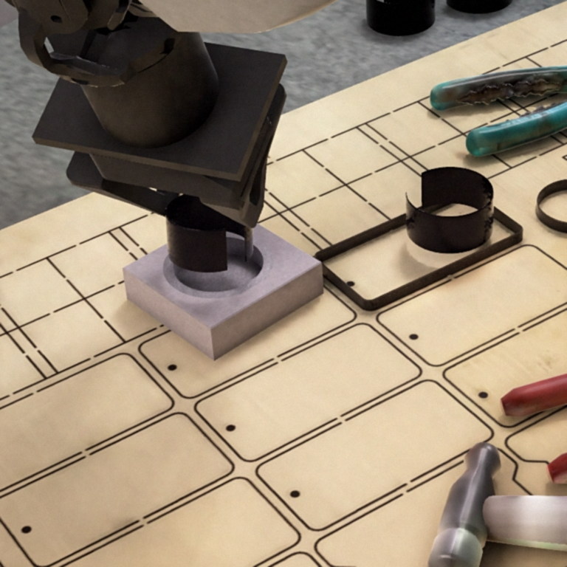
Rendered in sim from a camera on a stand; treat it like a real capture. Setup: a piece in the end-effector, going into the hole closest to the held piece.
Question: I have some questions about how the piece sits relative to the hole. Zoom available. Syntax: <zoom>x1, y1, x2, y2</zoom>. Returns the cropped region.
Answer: <zoom>130, 120, 340, 330</zoom>
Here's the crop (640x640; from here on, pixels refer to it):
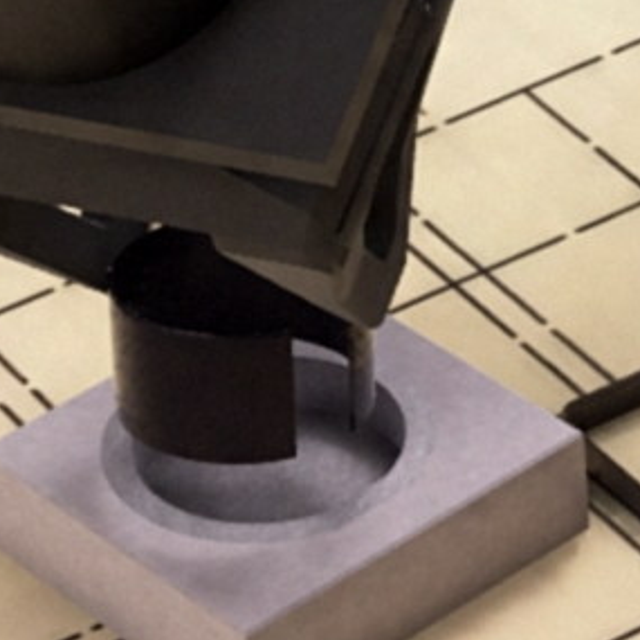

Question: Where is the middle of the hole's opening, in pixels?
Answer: (268,438)

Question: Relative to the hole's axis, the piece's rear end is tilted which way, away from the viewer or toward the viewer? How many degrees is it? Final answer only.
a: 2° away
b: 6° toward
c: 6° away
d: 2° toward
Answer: c

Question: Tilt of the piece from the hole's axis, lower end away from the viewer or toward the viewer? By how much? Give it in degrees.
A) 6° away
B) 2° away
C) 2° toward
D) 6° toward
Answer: D

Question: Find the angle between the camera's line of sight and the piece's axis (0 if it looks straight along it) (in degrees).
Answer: 60°

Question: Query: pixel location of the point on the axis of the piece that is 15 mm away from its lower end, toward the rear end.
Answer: (241,318)

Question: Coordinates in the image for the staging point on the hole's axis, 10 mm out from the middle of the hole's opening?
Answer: (263,390)

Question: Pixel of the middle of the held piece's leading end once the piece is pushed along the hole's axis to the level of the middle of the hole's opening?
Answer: (250,445)

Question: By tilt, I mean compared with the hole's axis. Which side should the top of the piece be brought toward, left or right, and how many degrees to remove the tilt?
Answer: Left, 3°

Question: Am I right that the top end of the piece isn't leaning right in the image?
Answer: No

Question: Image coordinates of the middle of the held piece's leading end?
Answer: (244,397)

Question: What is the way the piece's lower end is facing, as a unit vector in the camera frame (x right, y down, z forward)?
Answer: [0.01, 0.86, 0.52]

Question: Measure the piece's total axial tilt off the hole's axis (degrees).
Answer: 7°
